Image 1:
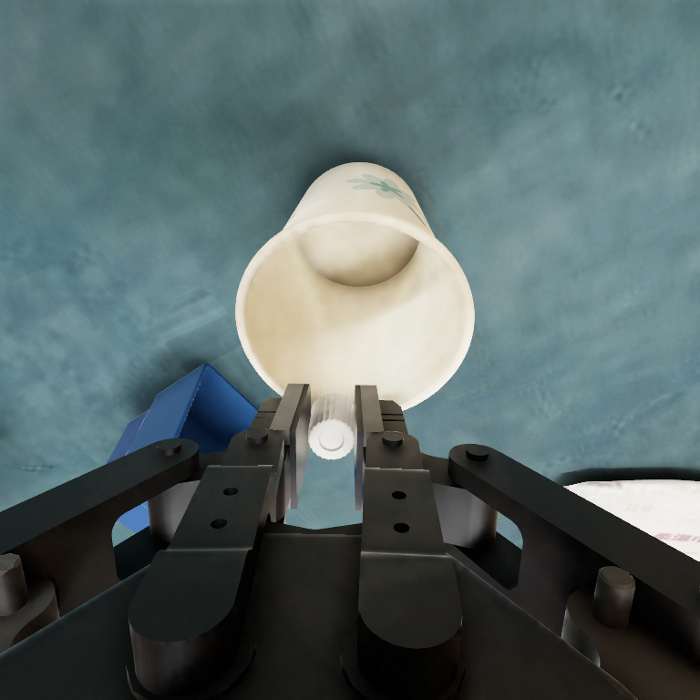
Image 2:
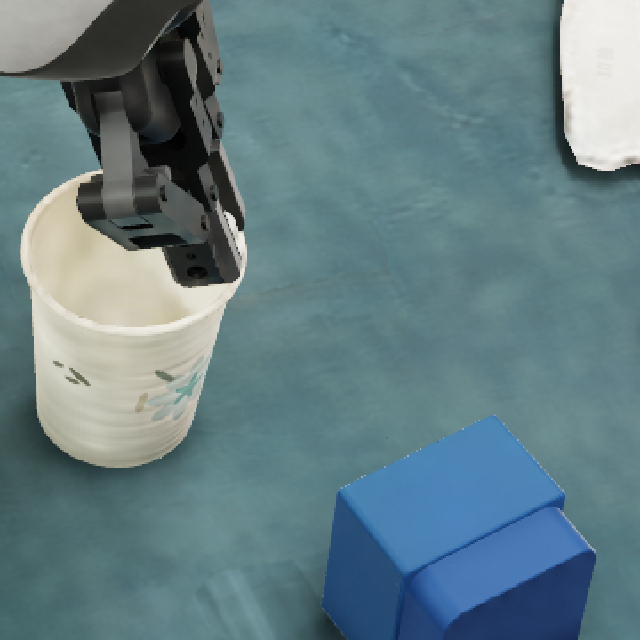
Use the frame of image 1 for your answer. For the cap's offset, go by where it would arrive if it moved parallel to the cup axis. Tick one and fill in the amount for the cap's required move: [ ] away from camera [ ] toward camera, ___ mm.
Toward camera, 29.6 mm
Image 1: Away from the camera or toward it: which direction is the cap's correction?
Toward the camera.
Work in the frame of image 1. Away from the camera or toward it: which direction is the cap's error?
Away from the camera.
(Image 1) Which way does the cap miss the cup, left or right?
left
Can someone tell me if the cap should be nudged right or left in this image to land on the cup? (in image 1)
It should be nudged right.
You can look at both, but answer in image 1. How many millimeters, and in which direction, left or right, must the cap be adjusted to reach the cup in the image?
5.9 mm, right
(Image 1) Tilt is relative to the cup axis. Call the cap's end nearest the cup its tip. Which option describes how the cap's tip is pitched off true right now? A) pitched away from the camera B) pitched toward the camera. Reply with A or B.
A
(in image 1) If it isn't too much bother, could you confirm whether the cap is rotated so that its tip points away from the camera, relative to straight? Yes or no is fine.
Yes
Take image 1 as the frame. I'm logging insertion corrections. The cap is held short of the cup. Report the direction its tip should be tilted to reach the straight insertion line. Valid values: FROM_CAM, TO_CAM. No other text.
TO_CAM
